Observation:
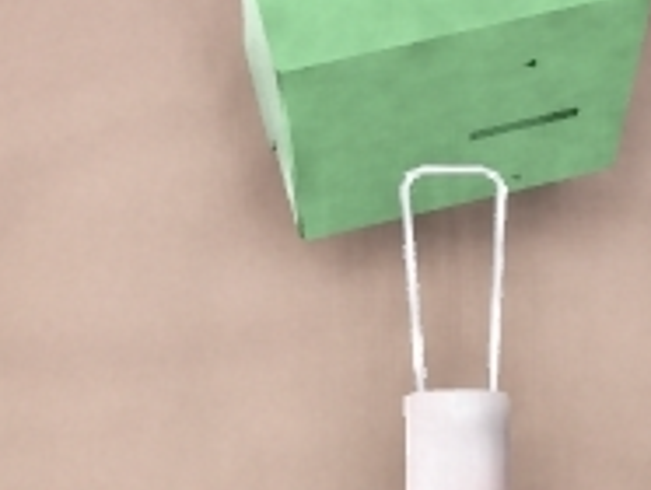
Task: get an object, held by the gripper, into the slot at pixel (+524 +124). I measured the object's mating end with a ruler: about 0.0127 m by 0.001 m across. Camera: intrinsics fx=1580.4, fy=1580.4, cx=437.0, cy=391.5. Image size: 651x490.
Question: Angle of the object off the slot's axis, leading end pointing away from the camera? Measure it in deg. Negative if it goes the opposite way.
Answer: -7
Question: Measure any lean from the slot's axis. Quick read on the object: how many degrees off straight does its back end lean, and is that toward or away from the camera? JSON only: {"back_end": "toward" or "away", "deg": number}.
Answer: {"back_end": "away", "deg": 7}
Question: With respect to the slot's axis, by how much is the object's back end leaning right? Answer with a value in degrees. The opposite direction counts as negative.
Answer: -15
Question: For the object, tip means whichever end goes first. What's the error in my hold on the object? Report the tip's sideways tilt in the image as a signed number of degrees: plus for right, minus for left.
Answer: 15°
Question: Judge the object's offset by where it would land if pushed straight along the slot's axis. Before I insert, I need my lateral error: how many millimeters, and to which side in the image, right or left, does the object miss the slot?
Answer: 10 mm, left
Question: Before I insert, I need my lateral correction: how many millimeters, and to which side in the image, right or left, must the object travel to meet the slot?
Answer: 10 mm, right
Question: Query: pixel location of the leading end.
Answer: (452,165)
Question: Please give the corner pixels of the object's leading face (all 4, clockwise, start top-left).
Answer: (406,164), (499,163), (498,166), (405,166)
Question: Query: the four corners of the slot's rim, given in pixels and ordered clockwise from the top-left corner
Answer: (469,132), (580,106), (578,115), (468,141)
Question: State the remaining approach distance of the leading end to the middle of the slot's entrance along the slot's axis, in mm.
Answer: 2 mm
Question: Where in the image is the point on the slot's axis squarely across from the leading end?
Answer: (529,138)
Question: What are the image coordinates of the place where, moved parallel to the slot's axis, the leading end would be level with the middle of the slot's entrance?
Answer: (447,150)
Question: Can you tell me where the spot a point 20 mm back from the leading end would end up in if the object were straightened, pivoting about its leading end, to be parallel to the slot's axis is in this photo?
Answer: (498,312)
